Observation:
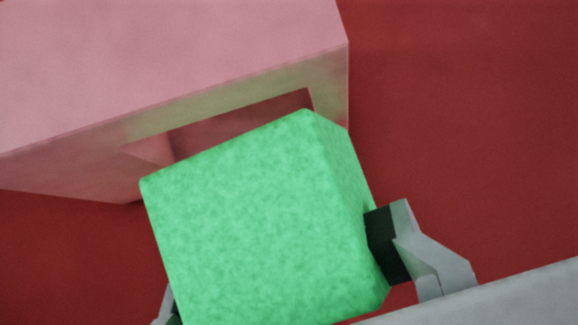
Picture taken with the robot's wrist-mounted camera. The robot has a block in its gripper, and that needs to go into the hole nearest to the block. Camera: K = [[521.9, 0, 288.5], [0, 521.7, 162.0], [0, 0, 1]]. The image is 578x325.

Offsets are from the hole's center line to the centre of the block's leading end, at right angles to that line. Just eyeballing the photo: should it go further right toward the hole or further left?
It should go further left.
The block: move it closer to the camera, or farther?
Closer
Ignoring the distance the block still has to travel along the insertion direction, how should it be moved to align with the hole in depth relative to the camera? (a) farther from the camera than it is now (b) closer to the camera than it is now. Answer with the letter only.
b
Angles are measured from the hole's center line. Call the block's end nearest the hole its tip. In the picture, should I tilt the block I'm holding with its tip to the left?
No
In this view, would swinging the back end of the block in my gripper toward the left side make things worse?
No
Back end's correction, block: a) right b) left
b
